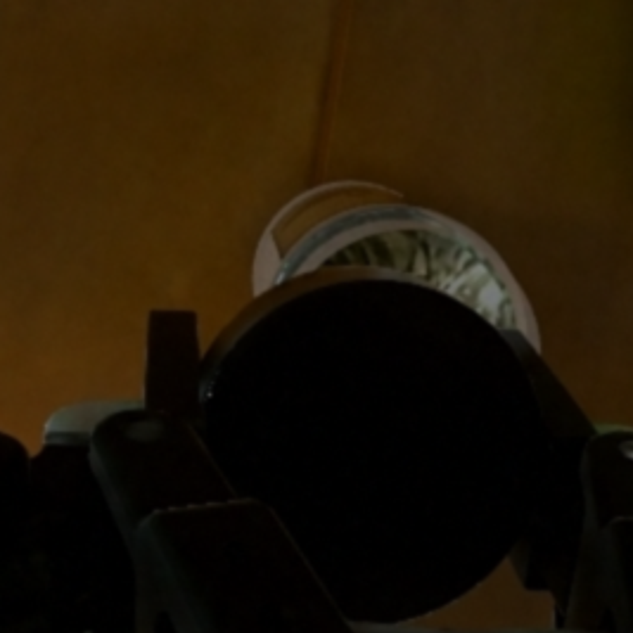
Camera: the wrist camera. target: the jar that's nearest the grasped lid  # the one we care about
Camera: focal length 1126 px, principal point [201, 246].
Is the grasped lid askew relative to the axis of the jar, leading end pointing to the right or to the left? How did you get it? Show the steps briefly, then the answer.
Leading end at [350, 429]
10 mm back along its center line: [366, 452]
If it were straight, that would be at [358, 451]
The difference has a component of 7.8 px to the right
At about 8.03 px/mm, that's 7.8 / 8.03 = 1.0 mm
Its tail end leans asin(1.0 / 10) = 6° that way, so its leading end points to the left
So: Left

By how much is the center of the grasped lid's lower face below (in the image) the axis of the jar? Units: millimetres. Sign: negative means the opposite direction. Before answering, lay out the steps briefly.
Leading end at [350, 429], jar at [397, 344]
Gap along the axis ≈ 32.2 mm
Pushed straight on, it lands at [328, 374]
Its miss has a component of 30.3 px toward the bottom of the picture
Scale that way ≈ 6.07 px/mm
Offset = 30.3 / 6.07 = 5.0 mm
So: 5.0

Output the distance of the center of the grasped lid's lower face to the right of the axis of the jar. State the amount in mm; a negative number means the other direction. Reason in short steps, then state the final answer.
Leading end at [350, 429], jar at [397, 344]
Gap along the axis ≈ 32.2 mm
Pushed straight on, it lands at [328, 374]
Its miss has a component of 68.5 px to the left
Scale that way ≈ 6.2 px/mm
Offset = 68.5 / 6.2 = 11.0 mm
So: -11.0
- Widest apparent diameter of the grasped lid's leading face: 333 px
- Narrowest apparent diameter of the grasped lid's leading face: 317 px
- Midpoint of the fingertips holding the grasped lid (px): [327, 374]
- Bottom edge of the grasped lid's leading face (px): [347, 588]
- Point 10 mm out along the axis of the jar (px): [407, 357]
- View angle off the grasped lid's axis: 20°
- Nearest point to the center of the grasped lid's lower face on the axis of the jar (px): [434, 393]
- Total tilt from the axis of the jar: 6°
